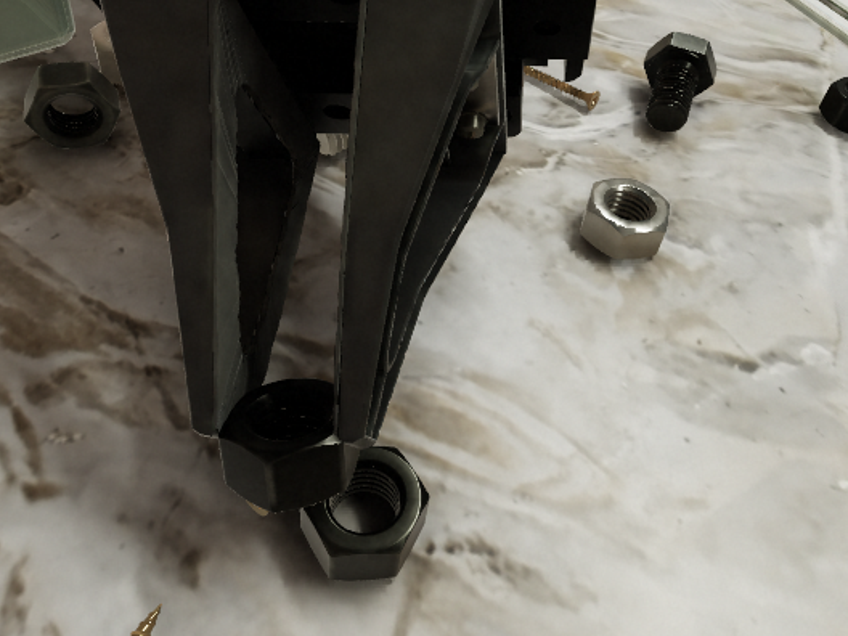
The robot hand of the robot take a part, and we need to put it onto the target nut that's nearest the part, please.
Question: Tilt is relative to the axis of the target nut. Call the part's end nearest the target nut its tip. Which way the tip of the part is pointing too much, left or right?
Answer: It points too much to the right.

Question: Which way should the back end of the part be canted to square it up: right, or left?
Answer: It should be canted right.

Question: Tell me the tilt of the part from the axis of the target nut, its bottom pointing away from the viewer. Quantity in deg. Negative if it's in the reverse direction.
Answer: -22

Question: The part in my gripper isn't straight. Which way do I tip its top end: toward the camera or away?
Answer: Toward the camera.

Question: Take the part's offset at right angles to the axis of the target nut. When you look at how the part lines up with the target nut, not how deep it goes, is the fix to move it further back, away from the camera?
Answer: No

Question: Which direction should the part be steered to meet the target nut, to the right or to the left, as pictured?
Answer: It should be steered to the right.

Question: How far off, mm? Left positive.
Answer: 12.3 mm

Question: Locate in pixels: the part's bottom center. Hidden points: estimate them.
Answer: x=296, y=468

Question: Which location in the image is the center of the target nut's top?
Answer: x=366, y=495

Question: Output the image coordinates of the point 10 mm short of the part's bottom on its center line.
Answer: x=291, y=420

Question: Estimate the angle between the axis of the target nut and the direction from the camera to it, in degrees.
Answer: 27 degrees

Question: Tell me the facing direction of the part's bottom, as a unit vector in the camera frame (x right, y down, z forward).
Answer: [0.00, 0.93, 0.38]

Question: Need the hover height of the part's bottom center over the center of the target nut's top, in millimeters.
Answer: 6.6 mm

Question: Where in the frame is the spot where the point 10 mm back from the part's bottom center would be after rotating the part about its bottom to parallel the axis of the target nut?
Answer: x=294, y=437

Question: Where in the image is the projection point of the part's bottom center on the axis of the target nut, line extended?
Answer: x=367, y=477

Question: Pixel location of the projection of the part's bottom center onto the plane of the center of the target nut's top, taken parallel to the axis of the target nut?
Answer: x=297, y=486
